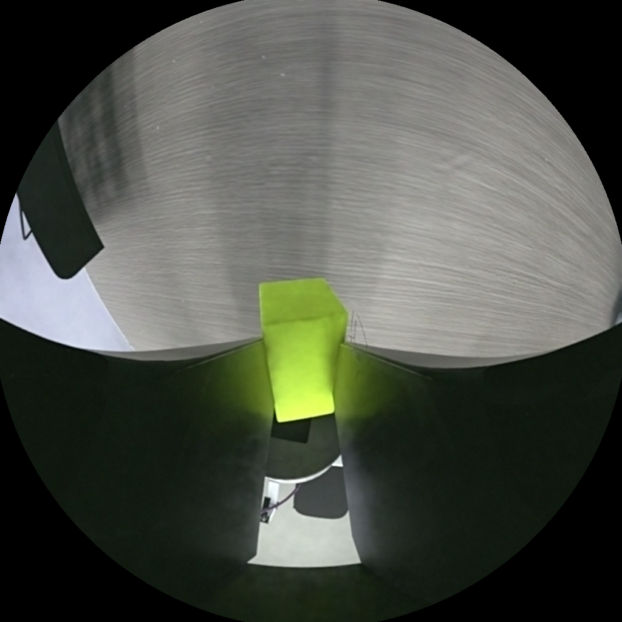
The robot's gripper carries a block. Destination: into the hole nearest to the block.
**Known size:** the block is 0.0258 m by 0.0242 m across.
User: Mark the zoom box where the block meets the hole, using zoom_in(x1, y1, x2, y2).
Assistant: zoom_in(170, 230, 420, 480)
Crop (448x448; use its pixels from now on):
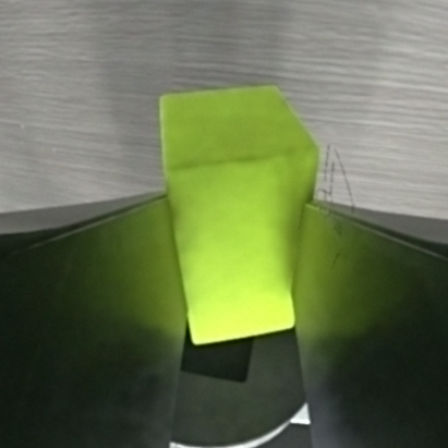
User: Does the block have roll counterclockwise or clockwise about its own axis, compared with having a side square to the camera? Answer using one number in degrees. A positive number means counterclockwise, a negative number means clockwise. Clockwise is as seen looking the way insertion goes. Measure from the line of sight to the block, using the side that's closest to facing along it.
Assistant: 10
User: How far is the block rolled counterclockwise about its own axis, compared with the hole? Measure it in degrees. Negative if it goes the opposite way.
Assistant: 22
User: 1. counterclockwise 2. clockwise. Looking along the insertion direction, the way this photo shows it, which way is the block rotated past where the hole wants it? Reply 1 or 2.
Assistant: 1
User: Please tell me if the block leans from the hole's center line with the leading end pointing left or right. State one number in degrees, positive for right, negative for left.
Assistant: -1
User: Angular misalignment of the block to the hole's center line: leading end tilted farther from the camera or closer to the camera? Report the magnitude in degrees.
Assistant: Closer, 11°
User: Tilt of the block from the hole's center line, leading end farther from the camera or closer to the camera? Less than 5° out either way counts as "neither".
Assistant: Closer
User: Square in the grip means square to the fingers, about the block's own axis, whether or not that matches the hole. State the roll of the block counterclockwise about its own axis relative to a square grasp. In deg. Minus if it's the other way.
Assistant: 12
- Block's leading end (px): (234, 295)
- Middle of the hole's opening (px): (207, 328)
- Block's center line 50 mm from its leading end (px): (230, 120)
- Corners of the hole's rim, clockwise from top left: (174, 278), (261, 293), (245, 383), (149, 363)
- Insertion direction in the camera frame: [-0.02, 0.73, 0.68]
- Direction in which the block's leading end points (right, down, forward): [-0.02, 0.85, 0.52]
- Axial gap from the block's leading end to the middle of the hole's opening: 25 mm
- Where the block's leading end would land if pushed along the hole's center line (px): (235, 329)
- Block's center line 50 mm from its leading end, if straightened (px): (229, 154)
